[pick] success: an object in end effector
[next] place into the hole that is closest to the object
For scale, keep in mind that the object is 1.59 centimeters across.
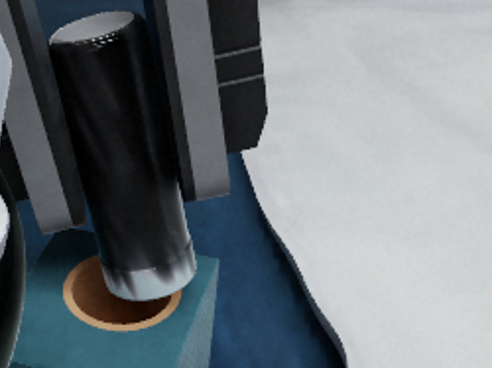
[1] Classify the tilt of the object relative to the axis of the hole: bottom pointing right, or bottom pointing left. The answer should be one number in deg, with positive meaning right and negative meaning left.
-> +11

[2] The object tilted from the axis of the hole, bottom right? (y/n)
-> Yes

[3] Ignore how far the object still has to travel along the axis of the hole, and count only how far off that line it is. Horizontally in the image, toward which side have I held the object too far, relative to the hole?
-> The right.

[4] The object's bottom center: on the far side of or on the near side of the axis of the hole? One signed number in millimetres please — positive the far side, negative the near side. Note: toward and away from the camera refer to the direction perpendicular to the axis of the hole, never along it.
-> -1.3

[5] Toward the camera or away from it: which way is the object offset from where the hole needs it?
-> Toward

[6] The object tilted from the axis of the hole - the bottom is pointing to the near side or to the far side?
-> Near side

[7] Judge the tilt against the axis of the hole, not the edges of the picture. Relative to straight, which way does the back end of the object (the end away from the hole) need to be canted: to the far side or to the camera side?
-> Camera side

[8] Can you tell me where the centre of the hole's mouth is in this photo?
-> (121, 288)

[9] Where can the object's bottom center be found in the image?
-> (150, 274)

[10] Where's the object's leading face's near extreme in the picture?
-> (149, 300)

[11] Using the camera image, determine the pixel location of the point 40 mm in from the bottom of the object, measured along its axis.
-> (100, 54)

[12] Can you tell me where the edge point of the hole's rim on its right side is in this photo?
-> (172, 289)

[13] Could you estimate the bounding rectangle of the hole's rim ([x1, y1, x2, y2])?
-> [71, 256, 172, 324]

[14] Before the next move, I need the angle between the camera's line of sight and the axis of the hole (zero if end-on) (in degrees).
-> 47°

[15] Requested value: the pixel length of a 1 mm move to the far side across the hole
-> 3.7

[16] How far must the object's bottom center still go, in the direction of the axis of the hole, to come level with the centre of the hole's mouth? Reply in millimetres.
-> 4.7 mm

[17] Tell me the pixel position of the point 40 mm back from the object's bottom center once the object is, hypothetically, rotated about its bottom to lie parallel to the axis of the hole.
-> (155, 63)
